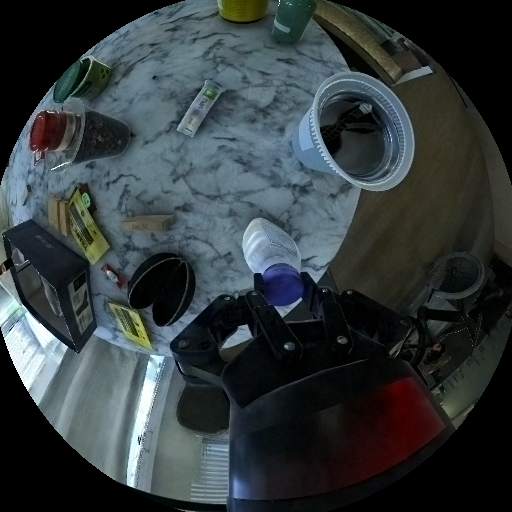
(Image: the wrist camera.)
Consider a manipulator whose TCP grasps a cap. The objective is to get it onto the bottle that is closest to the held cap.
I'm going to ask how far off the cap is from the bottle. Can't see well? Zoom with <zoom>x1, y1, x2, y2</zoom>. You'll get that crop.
<zoom>230, 220, 330, 320</zoom>
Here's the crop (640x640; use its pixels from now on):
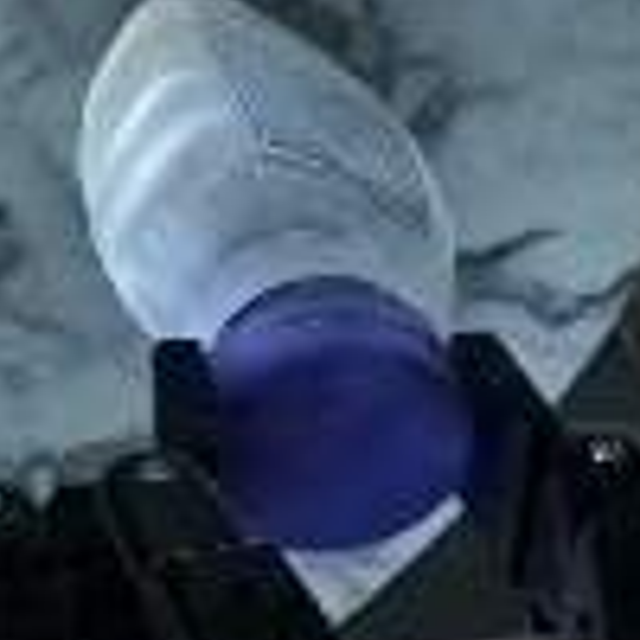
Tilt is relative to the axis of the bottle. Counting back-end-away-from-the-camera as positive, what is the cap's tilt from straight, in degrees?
8 degrees
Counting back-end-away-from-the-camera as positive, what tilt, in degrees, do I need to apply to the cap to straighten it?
-8 degrees
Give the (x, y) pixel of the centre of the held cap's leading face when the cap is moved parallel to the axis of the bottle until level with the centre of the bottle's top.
[319, 378]
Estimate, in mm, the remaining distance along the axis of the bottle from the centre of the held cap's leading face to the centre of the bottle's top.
4.4 mm
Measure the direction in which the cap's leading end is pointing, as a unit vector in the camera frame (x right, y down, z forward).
[-0.04, -0.56, 0.83]
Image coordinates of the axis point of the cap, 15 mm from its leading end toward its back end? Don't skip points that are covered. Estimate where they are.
[339, 467]
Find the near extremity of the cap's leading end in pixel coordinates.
[292, 291]
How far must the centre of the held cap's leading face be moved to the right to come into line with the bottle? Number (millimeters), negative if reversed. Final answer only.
0.0
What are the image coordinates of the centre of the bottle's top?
[319, 378]
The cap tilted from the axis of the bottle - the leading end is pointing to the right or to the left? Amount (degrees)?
Right, 3°
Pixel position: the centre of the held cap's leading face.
[324, 394]
